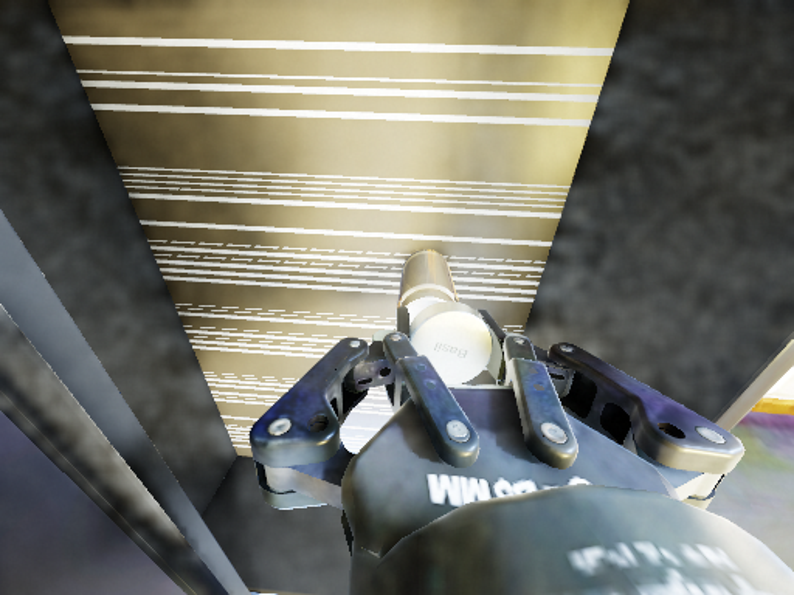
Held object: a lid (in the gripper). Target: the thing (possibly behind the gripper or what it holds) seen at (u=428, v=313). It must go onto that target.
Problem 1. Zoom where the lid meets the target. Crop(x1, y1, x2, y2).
crop(330, 230, 520, 420)
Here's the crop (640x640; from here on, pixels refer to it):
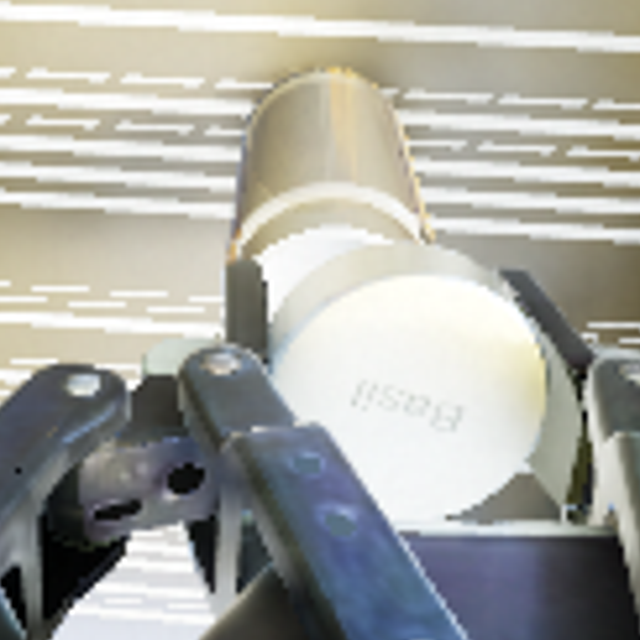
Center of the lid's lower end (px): [391, 364]
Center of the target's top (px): [331, 284]
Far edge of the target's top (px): [341, 367]
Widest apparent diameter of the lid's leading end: 268 px
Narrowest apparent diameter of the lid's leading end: 233 px
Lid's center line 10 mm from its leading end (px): [402, 394]
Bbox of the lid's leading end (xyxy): [258, 240, 524, 476]
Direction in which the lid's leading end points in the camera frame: [0.00, -0.33, 0.95]
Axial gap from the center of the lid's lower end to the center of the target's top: 34.8 mm
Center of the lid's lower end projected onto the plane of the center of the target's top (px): [375, 259]
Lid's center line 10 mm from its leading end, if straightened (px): [397, 402]
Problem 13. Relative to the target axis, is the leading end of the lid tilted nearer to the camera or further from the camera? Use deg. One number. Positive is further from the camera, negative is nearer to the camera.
+9
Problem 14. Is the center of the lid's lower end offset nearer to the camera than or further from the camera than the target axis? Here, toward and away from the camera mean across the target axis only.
Nearer
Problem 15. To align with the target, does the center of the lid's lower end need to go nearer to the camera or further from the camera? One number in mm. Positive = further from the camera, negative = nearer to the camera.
+4.8
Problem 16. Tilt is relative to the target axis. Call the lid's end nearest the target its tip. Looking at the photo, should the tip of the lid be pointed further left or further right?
It should be pointed further right.
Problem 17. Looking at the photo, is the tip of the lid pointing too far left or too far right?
It's pointing too far left.
